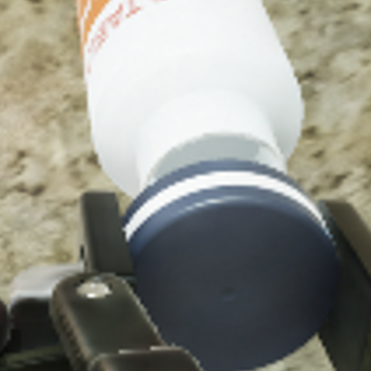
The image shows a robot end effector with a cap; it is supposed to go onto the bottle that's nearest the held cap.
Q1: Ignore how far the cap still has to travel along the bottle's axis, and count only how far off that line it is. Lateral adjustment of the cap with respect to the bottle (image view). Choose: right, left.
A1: Right
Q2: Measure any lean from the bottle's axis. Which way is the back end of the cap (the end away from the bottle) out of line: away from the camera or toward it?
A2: Toward it
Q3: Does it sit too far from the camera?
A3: No.
